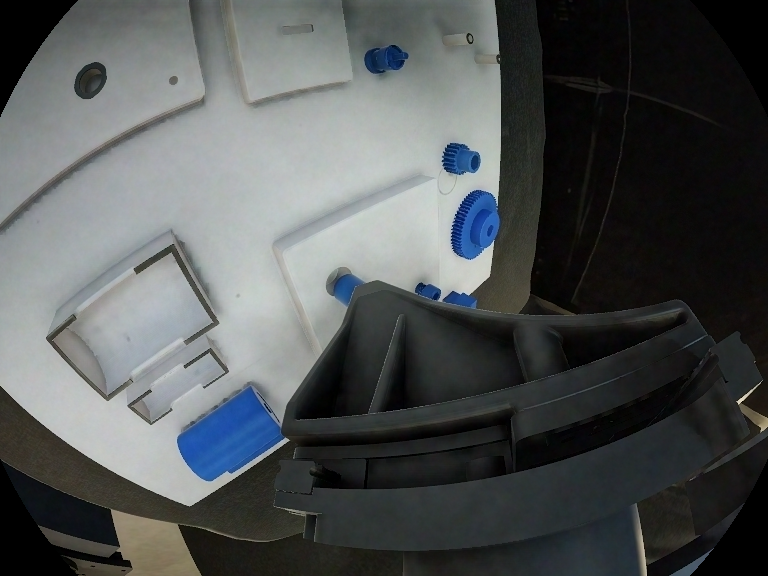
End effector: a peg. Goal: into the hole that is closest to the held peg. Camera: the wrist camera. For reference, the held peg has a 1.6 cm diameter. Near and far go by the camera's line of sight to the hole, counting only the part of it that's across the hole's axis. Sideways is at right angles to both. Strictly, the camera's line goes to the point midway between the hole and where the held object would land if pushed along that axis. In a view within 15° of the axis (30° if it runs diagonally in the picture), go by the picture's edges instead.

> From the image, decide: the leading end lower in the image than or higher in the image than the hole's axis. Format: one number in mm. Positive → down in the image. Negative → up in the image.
0.5

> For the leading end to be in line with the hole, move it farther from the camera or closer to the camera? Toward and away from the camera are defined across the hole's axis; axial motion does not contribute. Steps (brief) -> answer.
Leading end at (346, 288), hole at (339, 281)
Gap along the axis ≈ 3.7 mm
Pushed straight in, it lands at (342, 285)
Its miss has a component of 4.5 px farther from the camera
Scale that way ≈ 1.35 px/mm
Offset = 4.5 / 1.35 = 3.3 mm
Final answer: closer

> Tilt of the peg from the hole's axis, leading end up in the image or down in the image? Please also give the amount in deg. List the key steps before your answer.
Leading end at (346, 288)
10 mm back along its center line: (356, 294)
If it were straight, that would be at (358, 296)
The difference has a component of 0.2 px up in the image
At about 2.0 px/mm, that's 0.2 / 2.0 = 0.1 mm
Its rear end leans asin(0.1 / 10) = 1° that way, so its leading end points down in the image
Final answer: 1° down

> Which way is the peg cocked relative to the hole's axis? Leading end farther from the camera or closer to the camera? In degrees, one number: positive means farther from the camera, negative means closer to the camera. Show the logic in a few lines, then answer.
Leading end at (346, 288)
10 mm back along its center line: (356, 294)
If it were straight, that would be at (358, 296)
The difference has a component of 2.5 px closer to the camera
At about 1.33 px/mm, that's 2.5 / 1.33 = 1.9 mm
Its rear end leans asin(1.9 / 10) = 11° that way, so its leading end points farther from the camera
Final answer: 11

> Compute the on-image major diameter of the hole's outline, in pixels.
32

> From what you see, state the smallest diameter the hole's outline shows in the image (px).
23

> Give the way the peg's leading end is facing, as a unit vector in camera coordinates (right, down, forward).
[-0.57, -0.33, 0.75]

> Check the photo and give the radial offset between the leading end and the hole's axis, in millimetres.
3.4
